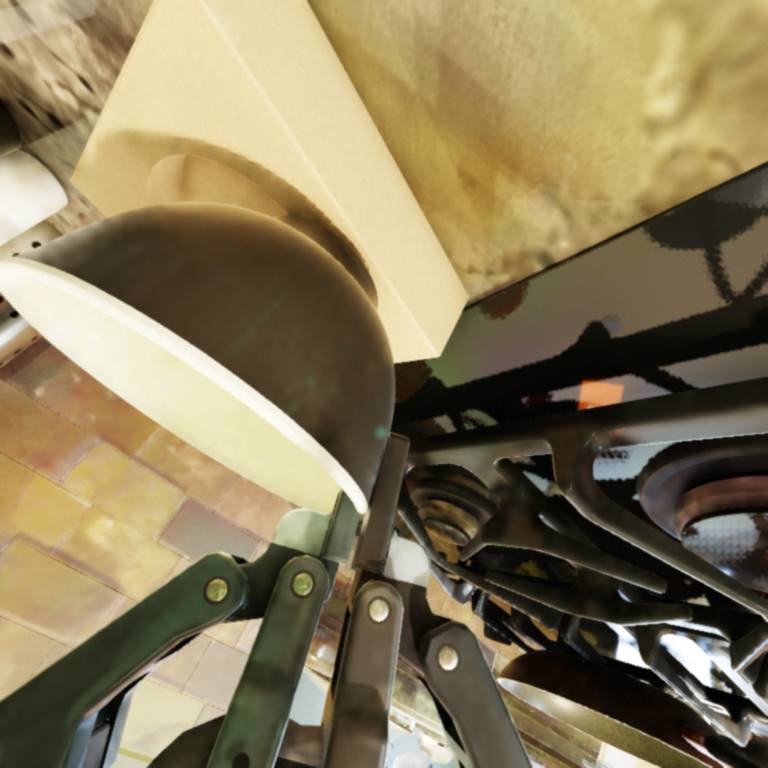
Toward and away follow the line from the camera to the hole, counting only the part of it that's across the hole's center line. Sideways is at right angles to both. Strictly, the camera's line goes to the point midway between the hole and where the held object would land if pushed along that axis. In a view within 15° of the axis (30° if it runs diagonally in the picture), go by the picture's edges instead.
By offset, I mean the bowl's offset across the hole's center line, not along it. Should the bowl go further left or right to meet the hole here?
left
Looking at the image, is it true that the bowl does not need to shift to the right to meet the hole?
Yes
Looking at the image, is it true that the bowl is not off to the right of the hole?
No
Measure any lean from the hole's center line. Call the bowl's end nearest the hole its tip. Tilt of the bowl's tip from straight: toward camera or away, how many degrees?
Toward, 5°
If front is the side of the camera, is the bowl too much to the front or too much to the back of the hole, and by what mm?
Too much to the front, 37 mm.
